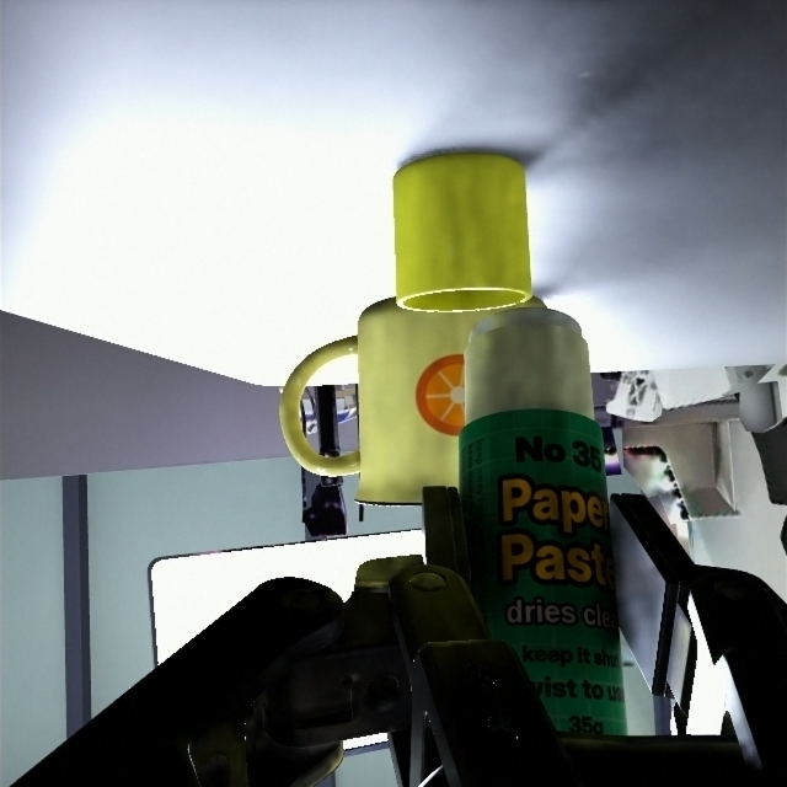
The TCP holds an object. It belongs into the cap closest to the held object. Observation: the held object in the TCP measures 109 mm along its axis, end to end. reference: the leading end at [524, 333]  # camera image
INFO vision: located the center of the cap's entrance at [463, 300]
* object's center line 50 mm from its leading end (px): [535, 556]
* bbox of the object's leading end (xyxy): [469, 305, 581, 358]
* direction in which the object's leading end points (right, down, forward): [0.03, -0.91, 0.41]
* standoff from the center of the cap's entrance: 8.2 mm
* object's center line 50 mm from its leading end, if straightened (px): [536, 560]
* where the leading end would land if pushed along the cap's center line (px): [523, 296]
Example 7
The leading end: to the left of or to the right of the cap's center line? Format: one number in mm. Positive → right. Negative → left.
13.2
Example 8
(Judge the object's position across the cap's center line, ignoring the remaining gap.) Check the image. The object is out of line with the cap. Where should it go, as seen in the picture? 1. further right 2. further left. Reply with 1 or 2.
2
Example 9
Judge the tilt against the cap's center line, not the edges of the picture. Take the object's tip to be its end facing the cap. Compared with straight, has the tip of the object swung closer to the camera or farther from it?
farther
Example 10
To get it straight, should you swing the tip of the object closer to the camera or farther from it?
closer
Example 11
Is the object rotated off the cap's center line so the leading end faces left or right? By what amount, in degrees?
right, 1°
